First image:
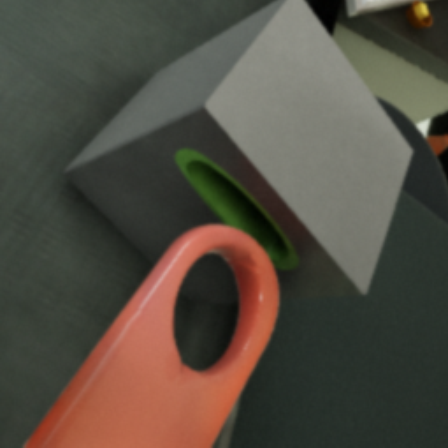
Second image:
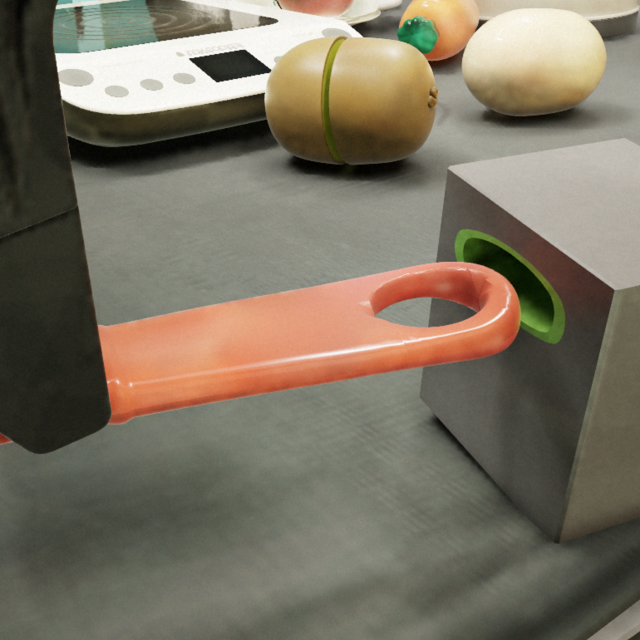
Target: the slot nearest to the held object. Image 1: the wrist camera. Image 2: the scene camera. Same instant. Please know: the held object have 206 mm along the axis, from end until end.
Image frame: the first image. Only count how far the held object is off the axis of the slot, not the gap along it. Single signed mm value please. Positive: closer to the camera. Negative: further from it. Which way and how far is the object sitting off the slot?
-2

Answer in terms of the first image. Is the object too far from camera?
Yes

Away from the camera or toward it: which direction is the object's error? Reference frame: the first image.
Away from the camera.

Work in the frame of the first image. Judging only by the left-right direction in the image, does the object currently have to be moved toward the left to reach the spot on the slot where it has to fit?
Yes
